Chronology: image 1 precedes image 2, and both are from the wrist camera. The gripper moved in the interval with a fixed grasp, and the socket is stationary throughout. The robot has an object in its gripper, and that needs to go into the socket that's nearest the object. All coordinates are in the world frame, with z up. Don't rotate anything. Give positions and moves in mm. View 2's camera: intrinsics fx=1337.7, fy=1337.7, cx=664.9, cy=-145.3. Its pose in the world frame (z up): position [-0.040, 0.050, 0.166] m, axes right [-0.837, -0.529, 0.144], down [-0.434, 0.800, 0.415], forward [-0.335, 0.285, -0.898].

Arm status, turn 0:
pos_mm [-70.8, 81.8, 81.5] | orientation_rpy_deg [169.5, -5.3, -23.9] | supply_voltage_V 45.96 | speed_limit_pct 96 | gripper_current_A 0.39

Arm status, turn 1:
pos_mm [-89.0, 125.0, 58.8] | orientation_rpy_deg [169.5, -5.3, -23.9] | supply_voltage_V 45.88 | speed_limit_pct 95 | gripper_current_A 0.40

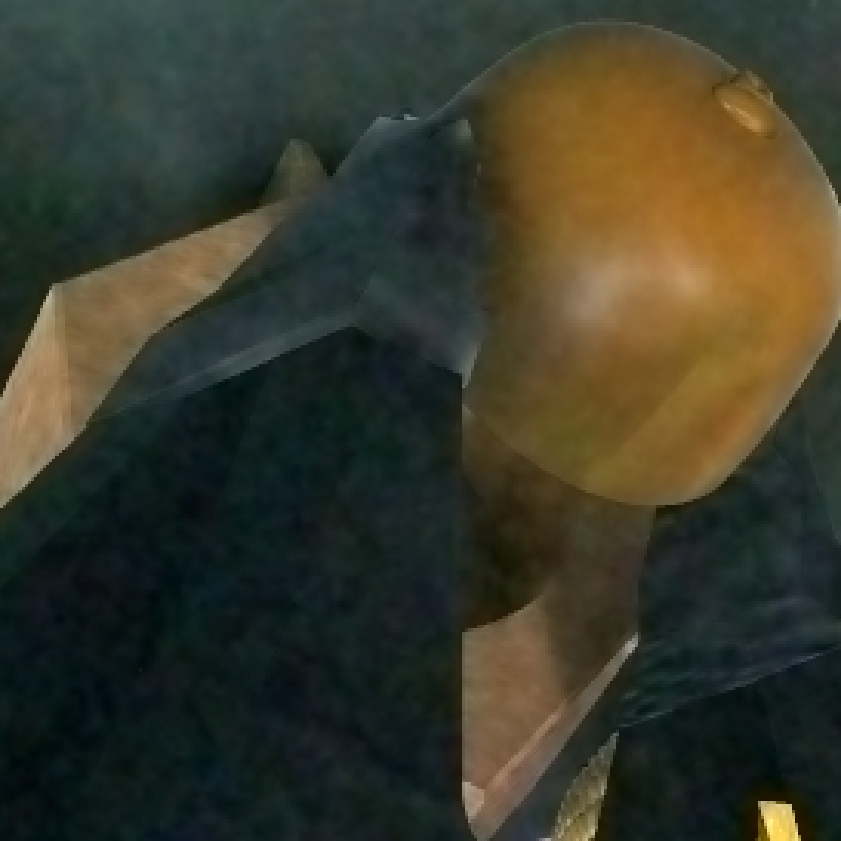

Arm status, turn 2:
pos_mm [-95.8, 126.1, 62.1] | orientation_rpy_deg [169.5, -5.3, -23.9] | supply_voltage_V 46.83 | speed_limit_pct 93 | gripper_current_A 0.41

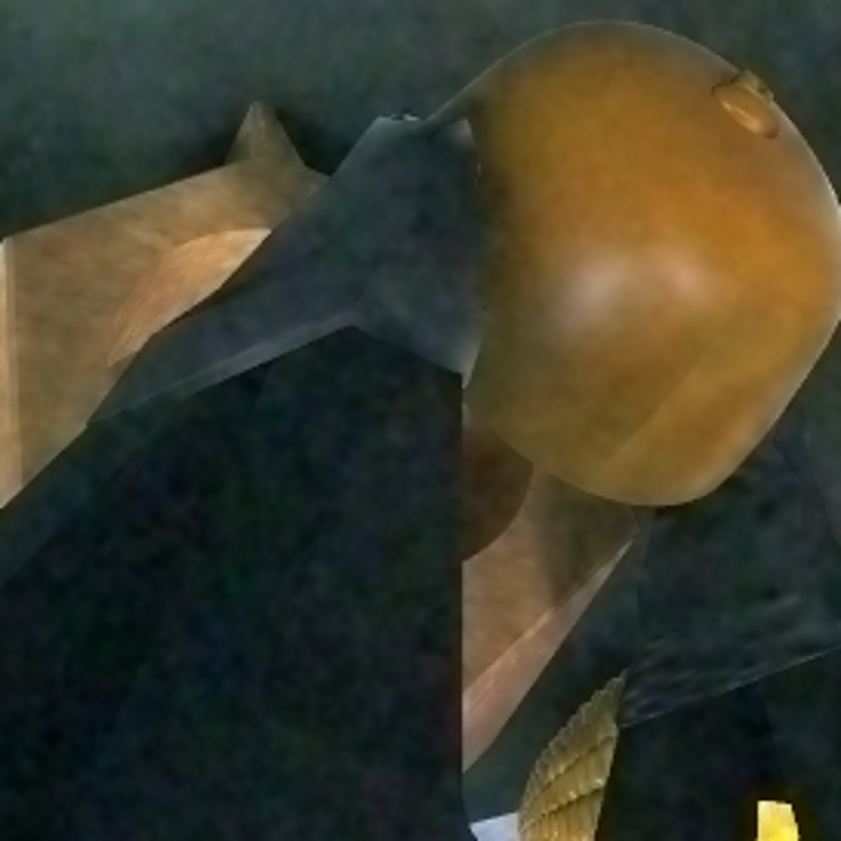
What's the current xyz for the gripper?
[-95.8, 126.1, 62.1]

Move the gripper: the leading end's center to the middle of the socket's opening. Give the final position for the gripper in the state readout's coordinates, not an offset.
[-86.1, 158.8, 47.0]
